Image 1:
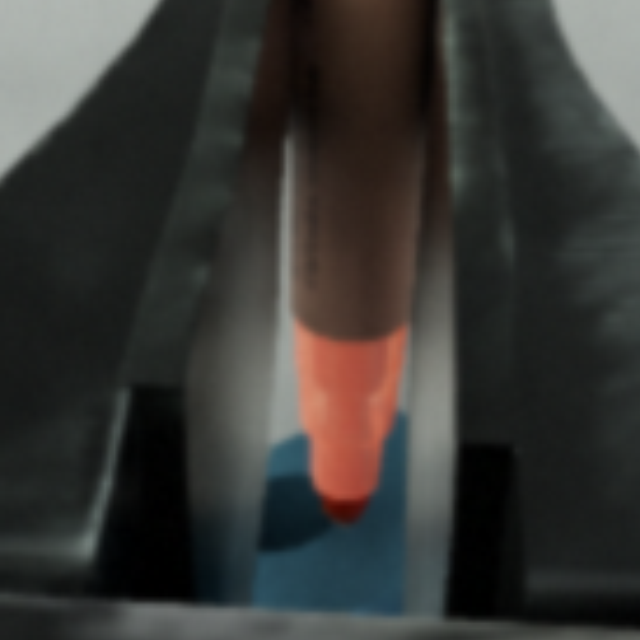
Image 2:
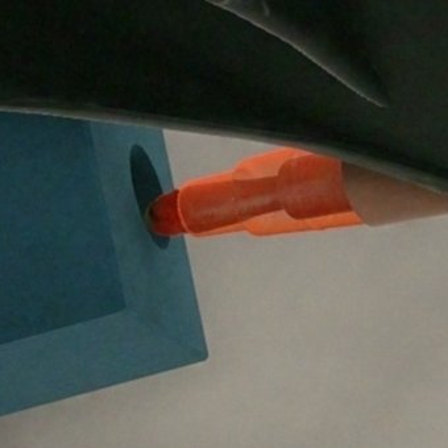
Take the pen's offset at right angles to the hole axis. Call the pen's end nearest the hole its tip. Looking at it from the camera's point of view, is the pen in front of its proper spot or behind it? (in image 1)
front
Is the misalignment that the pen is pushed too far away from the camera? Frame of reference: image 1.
No
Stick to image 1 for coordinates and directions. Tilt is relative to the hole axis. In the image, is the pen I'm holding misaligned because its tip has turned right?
No
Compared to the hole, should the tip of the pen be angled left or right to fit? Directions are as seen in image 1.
Right.
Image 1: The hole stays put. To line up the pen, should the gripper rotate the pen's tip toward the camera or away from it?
Rotate the tip 11° toward the camera.
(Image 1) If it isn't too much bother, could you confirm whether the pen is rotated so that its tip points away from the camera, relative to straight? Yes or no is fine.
Yes
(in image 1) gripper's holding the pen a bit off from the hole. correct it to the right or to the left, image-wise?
to the left
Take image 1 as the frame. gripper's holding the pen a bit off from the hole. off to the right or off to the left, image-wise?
to the right
